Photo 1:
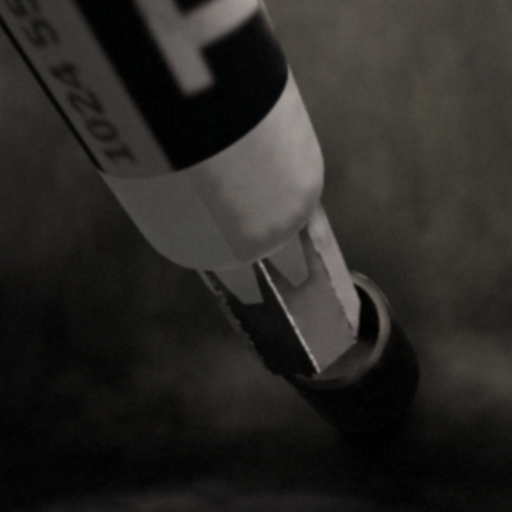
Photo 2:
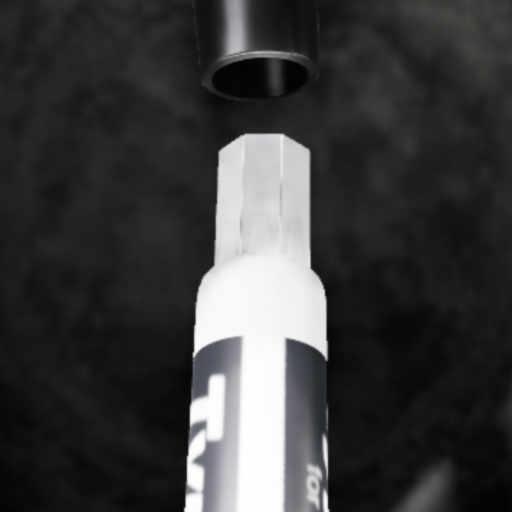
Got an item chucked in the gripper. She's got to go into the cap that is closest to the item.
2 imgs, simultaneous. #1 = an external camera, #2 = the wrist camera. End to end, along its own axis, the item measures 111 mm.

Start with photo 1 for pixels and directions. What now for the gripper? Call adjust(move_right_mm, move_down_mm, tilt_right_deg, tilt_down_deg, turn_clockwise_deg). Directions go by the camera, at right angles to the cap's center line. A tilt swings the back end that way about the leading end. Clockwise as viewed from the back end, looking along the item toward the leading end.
adjust(0.3, -3.1, 2, 16, 0)
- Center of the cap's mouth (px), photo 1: (326, 327)
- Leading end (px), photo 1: (303, 325)
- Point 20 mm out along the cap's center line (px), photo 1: (279, 263)
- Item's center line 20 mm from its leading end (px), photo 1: (234, 194)
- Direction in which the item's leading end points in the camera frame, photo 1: [0.36, 0.65, 0.67]
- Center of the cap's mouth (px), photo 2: (260, 78)
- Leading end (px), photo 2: (265, 161)
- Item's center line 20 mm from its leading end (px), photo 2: (262, 291)
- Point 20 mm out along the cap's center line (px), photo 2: (268, 223)
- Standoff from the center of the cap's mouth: 10.4 mm
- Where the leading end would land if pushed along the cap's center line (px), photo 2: (260, 87)
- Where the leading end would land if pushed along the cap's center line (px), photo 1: (325, 351)
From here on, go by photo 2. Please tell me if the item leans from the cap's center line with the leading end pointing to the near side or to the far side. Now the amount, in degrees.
Far side, 16°
